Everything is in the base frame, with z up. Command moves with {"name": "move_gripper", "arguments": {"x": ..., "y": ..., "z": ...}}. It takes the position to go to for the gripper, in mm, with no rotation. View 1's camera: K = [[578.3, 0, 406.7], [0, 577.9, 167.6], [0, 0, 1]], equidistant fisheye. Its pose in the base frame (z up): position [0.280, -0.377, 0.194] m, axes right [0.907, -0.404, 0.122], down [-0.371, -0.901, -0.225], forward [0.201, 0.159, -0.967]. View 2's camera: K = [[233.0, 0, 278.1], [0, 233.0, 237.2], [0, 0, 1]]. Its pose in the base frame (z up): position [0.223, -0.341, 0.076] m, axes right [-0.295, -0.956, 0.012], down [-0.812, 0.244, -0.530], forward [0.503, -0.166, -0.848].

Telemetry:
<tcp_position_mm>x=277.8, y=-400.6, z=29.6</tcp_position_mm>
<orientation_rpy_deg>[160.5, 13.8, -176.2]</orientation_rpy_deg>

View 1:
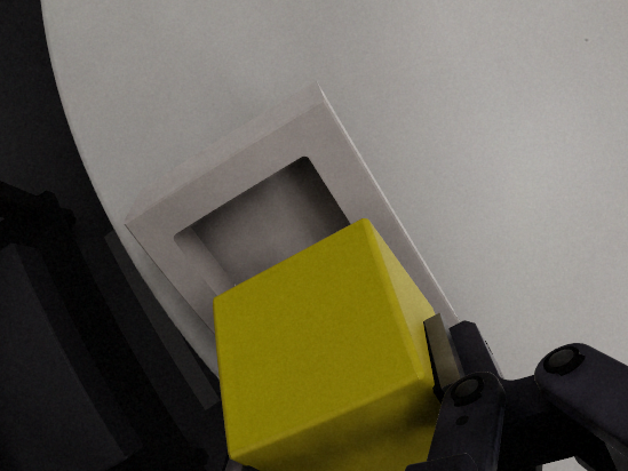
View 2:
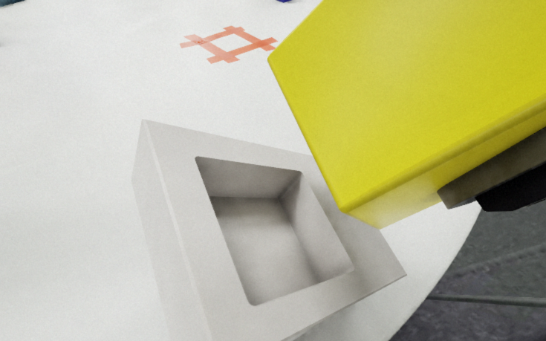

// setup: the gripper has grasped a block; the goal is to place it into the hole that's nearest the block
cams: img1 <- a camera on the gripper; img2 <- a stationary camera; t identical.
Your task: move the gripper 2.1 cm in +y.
{"name": "move_gripper", "arguments": {"x": 277.8, "y": -379.6, "z": 29.6}}
